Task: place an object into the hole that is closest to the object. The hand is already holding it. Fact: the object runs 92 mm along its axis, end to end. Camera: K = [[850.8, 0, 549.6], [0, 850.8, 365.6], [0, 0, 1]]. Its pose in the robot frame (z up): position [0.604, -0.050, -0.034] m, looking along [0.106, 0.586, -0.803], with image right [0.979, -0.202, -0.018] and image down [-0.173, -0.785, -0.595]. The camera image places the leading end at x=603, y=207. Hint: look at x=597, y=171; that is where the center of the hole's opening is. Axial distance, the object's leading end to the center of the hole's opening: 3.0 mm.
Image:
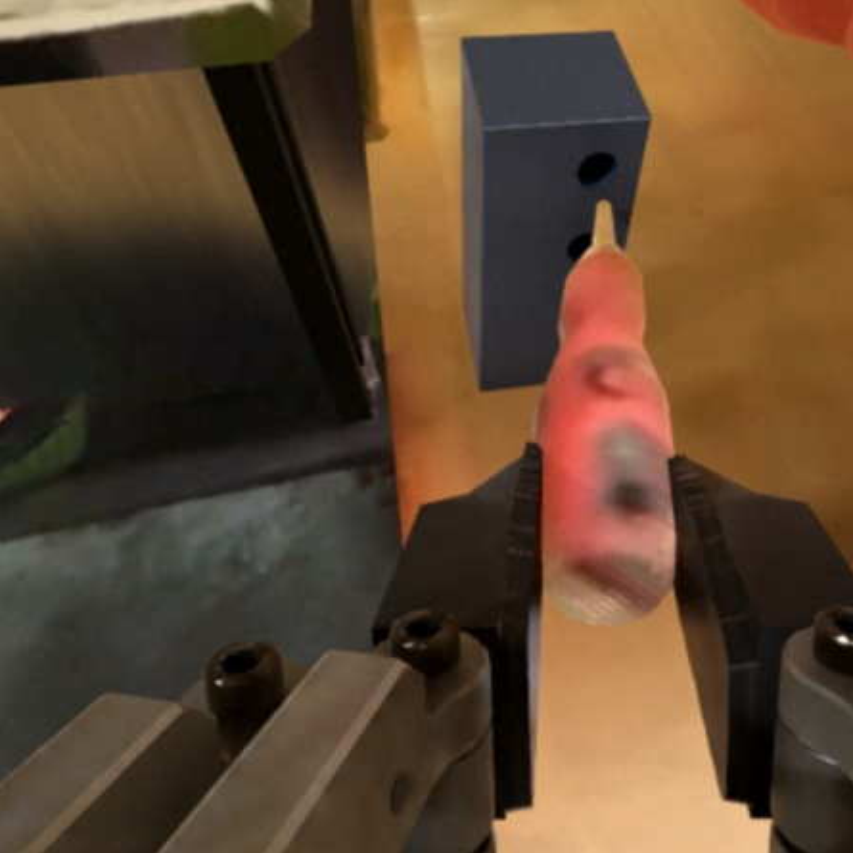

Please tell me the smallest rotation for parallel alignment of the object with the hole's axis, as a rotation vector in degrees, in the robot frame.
[9, 0, 13]

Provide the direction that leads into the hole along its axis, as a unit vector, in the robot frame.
[0.00, 1.00, 0.00]

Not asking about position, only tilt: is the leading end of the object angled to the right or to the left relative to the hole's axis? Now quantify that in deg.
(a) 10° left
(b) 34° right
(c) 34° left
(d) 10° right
d

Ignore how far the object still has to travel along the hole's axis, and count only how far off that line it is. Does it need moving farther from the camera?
No.

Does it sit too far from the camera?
Yes.

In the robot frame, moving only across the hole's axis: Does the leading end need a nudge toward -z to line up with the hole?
No

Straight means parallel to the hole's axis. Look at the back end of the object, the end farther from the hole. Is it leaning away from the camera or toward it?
Toward it
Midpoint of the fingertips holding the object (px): x=601, y=471
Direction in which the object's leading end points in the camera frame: [0.03, -0.71, 0.71]
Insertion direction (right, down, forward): [-0.20, -0.78, 0.59]
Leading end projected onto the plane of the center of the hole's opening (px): x=600, y=197
